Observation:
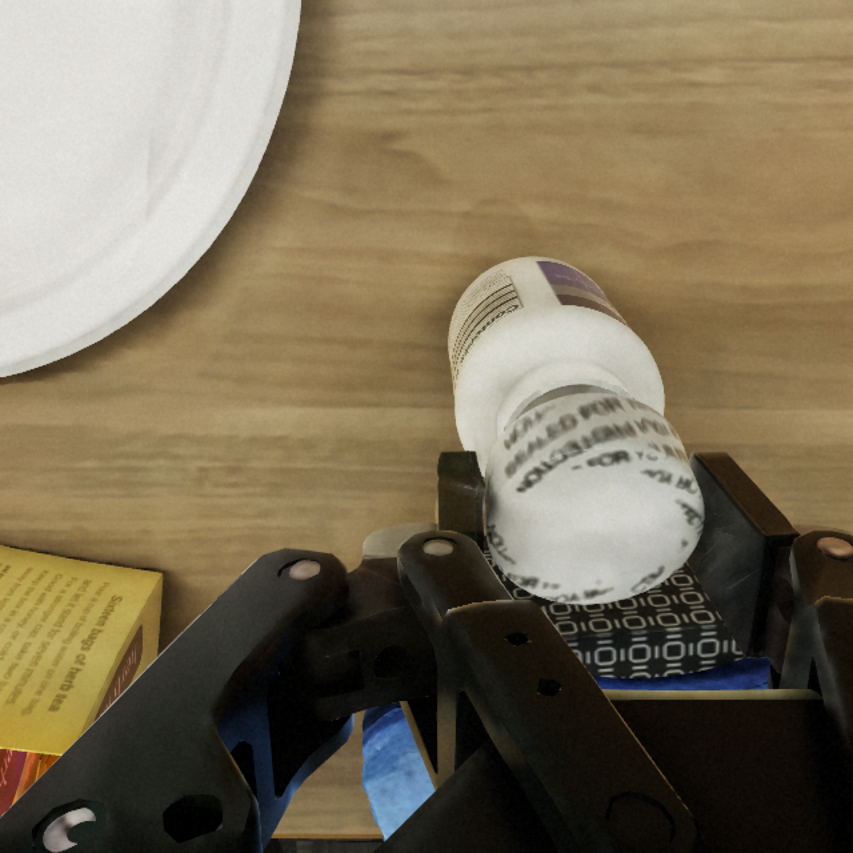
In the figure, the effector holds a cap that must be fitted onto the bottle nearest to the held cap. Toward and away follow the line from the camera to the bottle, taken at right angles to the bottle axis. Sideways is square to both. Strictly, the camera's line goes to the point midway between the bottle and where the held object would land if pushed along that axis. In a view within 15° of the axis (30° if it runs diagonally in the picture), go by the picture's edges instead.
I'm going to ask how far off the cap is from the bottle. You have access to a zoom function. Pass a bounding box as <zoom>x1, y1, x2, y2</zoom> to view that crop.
<zoom>420, 310, 750, 640</zoom>
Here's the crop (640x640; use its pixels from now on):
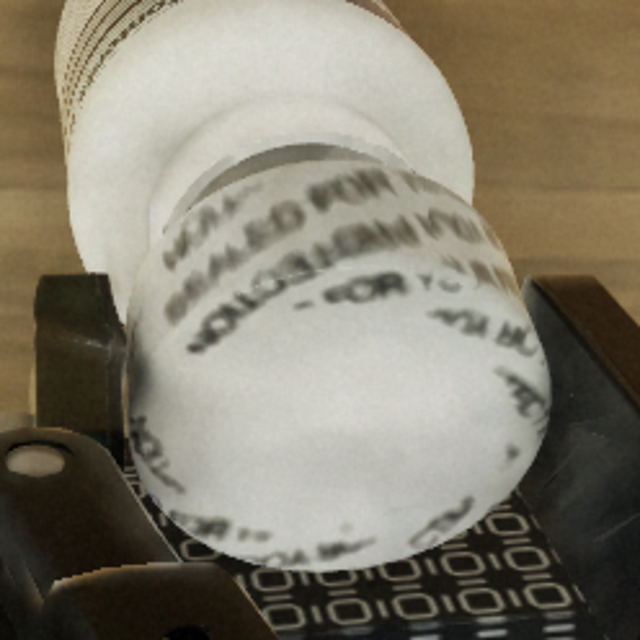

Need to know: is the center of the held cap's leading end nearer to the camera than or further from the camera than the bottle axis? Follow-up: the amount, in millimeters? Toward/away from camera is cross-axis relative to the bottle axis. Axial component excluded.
0.3 mm further

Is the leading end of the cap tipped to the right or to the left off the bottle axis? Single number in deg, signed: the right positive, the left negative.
+6

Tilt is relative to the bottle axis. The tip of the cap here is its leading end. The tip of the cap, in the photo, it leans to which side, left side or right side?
right

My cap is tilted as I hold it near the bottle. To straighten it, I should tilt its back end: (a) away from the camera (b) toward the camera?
b
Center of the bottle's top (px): [303, 273]
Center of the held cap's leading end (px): [317, 309]
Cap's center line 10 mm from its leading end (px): [333, 379]
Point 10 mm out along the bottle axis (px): [319, 315]
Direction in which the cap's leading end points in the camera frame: [-0.01, -0.62, 0.79]
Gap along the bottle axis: 8.0 mm
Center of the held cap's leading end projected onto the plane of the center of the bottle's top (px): [304, 276]
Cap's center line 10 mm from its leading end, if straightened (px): [335, 354]
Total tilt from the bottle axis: 16°
